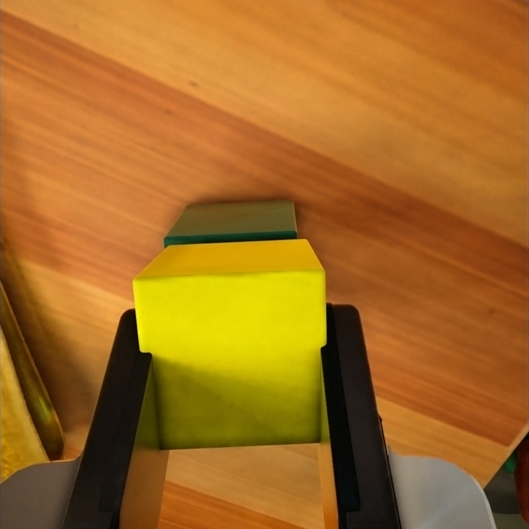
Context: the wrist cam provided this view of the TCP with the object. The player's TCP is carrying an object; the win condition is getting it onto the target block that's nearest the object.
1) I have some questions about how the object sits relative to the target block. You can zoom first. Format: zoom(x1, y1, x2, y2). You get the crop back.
zoom(100, 240, 360, 500)
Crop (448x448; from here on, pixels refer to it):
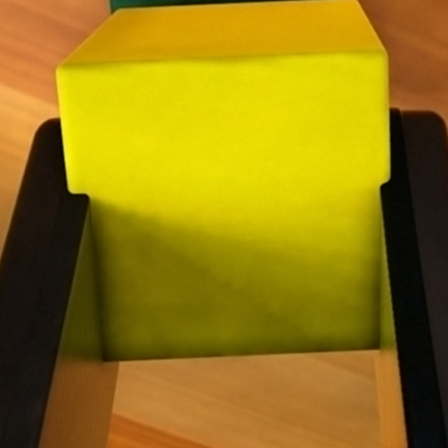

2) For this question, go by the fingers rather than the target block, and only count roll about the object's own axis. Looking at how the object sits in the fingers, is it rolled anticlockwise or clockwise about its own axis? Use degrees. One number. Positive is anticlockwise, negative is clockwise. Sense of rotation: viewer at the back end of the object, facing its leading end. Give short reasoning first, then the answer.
Across its leading end, its midline runs from (126, 123) to (360, 113)
Square in the fingers, that would run from (125, 121) to (361, 115)
So it's rolled about 1° anticlockwise
Answer: 1

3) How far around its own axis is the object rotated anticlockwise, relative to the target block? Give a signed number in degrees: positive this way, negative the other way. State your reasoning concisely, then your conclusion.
Across its leading end, its midline runs from (126, 123) to (360, 113)
Matched to the target block, that would run from (126, 124) to (360, 112)
So it's rolled about 0°
Answer: 0

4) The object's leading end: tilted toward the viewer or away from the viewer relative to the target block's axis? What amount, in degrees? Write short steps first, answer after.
If it were straight, the object would be seen about 26° from end-on
It's seen about 17° from end-on
Its back end leans 26 - 17 = 9° toward the viewer, so its leading end points away from the viewer
Answer: 9 degrees away

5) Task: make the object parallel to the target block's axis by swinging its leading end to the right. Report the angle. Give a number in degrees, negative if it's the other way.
0
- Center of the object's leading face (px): (243, 118)
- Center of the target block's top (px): (231, 96)
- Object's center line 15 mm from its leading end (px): (237, 160)
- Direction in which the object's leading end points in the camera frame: [-0.01, -0.21, 0.98]
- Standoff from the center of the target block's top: 6.0 mm
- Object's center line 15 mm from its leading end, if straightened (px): (233, 180)
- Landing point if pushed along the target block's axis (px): (246, 98)
